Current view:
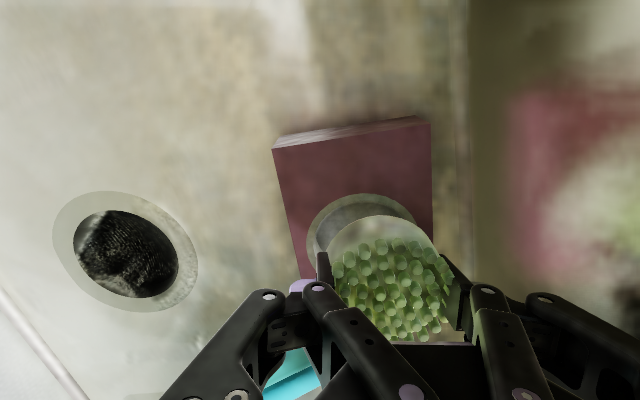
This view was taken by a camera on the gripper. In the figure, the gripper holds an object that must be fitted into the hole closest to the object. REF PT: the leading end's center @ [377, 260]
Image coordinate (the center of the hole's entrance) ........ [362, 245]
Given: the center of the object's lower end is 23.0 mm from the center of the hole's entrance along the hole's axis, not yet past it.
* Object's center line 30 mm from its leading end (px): [387, 297]
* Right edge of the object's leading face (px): [429, 249]
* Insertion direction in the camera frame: [0.02, -0.40, 0.92]
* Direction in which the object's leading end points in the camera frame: [0.00, -0.40, 0.92]
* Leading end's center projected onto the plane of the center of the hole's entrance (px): [371, 239]

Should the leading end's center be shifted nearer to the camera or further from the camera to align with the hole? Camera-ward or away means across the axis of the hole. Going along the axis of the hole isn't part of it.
Further

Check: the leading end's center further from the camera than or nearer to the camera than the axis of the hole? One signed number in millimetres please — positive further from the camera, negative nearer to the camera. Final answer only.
-3
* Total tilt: 1°
